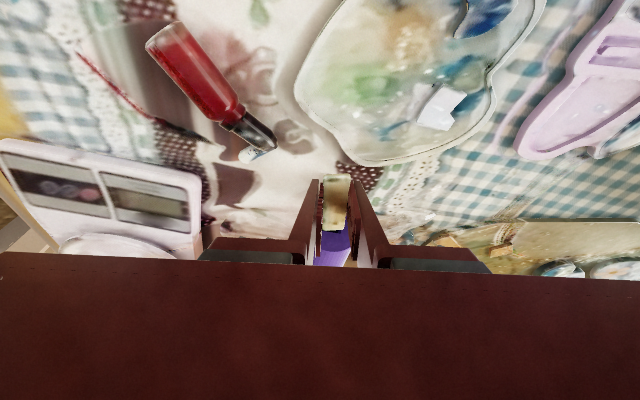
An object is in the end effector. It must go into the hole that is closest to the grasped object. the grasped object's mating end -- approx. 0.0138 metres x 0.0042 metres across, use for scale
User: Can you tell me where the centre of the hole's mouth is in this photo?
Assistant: (329,228)
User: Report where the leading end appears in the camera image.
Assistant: (332,228)
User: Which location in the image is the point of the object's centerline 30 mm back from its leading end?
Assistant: (335,187)
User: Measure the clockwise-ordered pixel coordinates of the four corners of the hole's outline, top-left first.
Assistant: (317,222), (341,226), (341,233), (317,229)
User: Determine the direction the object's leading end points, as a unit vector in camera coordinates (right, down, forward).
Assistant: [-0.02, 0.82, 0.57]
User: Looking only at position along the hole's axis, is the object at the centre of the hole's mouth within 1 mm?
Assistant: no
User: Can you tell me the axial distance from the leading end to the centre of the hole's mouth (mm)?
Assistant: 9.9 mm
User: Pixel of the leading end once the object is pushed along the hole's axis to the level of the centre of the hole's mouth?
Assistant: (329,238)
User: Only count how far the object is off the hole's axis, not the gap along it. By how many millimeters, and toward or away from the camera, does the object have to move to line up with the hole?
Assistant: 8.4 mm away from the camera.
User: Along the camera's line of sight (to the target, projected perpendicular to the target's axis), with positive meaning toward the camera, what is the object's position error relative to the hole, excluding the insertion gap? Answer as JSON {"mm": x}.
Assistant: {"mm": 8.4}
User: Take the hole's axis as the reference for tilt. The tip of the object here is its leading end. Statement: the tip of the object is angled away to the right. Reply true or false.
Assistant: true
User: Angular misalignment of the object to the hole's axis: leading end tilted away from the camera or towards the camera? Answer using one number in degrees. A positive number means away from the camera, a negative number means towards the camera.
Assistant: -6
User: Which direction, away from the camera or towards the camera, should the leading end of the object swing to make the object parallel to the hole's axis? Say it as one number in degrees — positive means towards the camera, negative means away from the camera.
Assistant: -6
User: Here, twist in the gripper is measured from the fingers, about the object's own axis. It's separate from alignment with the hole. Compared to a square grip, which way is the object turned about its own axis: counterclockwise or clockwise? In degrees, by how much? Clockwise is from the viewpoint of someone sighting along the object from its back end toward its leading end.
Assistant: counterclockwise, 3 degrees
